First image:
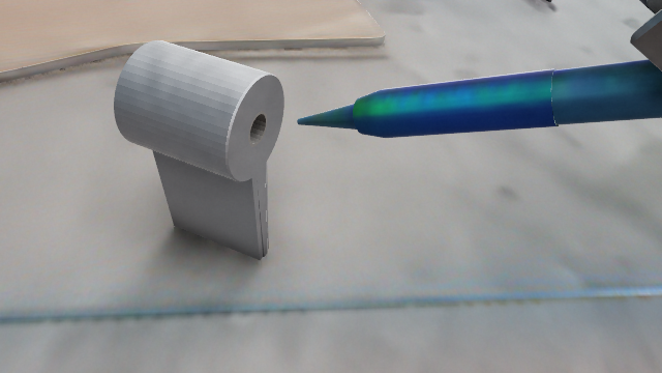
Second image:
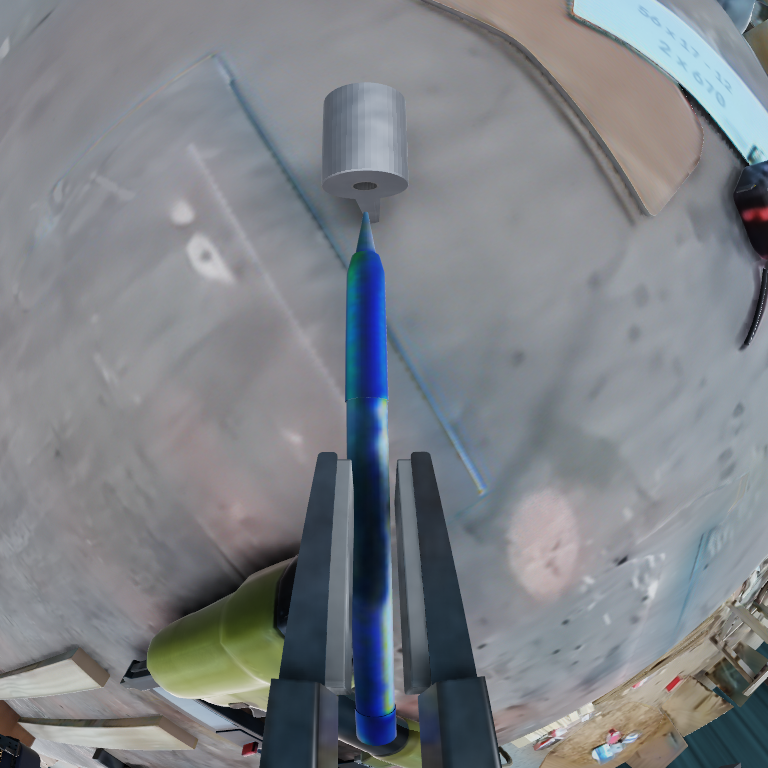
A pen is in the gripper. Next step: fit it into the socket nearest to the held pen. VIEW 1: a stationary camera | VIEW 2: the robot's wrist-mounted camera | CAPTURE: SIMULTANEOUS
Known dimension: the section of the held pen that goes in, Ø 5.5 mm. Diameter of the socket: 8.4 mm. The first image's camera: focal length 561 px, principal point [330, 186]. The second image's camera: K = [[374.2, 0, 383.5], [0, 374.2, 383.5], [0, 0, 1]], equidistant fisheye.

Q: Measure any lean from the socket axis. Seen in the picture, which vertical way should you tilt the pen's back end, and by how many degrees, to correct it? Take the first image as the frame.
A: Down, 19°

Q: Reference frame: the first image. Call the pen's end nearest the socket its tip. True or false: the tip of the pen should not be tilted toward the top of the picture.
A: False

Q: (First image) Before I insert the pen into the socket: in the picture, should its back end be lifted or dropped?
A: Dropped

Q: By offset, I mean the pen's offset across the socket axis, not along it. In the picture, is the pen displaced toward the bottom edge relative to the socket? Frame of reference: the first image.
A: No

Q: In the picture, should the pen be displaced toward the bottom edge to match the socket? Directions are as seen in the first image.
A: Yes

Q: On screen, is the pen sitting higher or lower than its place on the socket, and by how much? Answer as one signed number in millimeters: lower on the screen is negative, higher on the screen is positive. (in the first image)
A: +5.2 mm

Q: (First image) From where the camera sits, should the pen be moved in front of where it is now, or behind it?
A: behind

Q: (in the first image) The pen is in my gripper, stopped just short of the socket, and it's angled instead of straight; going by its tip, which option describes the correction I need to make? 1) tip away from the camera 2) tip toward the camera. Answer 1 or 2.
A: 2
